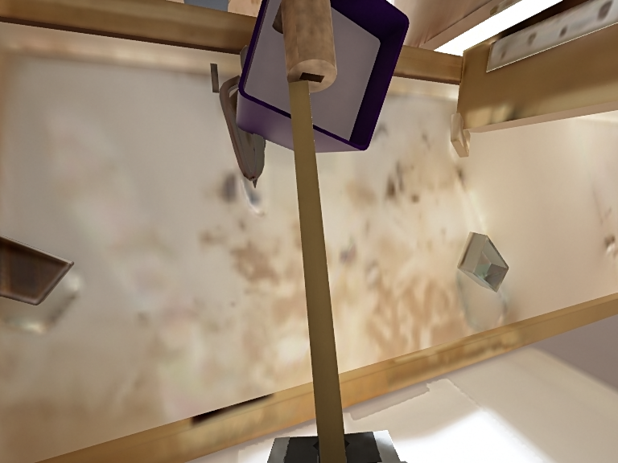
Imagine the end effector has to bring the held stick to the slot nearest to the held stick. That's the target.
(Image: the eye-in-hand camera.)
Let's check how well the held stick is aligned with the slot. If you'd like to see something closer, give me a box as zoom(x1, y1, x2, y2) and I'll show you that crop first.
zoom(270, 50, 370, 150)
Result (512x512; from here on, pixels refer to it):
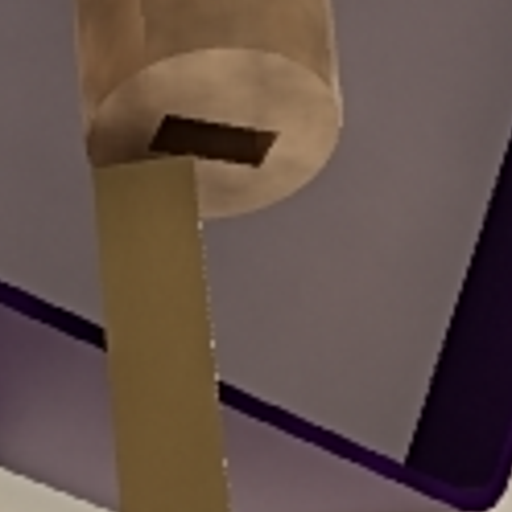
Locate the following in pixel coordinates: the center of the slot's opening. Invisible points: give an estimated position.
[213, 141]
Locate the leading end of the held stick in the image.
[144, 174]
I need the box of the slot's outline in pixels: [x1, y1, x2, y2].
[148, 114, 279, 167]
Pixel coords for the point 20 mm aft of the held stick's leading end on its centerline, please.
[162, 368]
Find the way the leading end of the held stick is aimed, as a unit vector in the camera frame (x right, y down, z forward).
[-0.09, -0.97, 0.23]
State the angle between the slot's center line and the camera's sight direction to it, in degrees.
55 degrees
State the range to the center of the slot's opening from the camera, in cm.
13.6 cm
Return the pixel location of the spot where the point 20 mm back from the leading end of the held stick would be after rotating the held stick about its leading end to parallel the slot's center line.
[163, 389]
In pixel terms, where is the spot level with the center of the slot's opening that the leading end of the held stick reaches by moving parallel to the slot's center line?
[142, 149]
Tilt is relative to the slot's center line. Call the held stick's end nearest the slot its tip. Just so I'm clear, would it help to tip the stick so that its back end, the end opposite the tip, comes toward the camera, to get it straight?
No
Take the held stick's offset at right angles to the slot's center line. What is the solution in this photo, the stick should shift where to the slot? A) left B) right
B
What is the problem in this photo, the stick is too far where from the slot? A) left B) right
A
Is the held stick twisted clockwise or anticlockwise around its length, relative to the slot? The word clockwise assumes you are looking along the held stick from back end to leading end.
anticlockwise
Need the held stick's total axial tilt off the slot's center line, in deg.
9 degrees
